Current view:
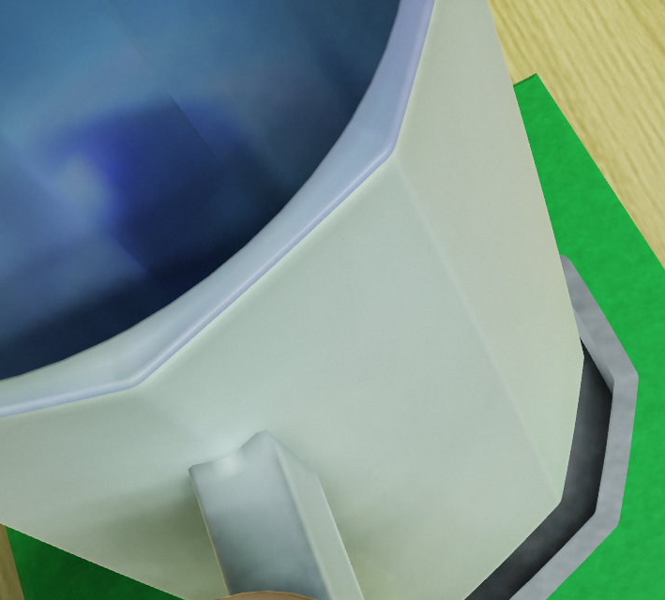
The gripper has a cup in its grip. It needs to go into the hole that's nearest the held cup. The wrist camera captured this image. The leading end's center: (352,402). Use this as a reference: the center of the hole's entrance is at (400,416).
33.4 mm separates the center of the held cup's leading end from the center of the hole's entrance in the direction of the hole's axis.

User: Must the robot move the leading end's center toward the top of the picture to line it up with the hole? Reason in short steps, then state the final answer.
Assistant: Leading end at (352,402), hole at (400,416)
Gap along the axis ≈ 33.4 mm
Pushed straight in, it lands at (394,455)
Its miss has a component of 38.5 px toward the bottom of the picture
Scale that way ≈ 4.72 px/mm
Offset = 38.5 / 4.72 = 8.2 mm
=> Yes

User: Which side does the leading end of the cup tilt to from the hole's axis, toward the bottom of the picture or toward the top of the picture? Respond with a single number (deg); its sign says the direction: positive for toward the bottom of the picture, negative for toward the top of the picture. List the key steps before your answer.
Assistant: Leading end at (352,402)
50 mm back along its center line: (241,273)
If it were straight, that would be at (258,282)
The difference has a component of 10.4 px toward the top of the picture
At about 6.75 px/mm, that's 10.4 / 6.75 = 1.5 mm
Its tail end leans asin(1.5 / 50) = 2° that way, so its leading end points toward the bottom of the picture
=> 2

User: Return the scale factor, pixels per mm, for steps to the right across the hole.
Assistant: 4.8

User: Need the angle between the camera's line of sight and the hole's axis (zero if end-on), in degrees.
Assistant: 22°

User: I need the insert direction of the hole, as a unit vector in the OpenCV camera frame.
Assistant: [0.19, 0.41, 0.89]

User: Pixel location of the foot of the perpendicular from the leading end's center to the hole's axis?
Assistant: (360,358)
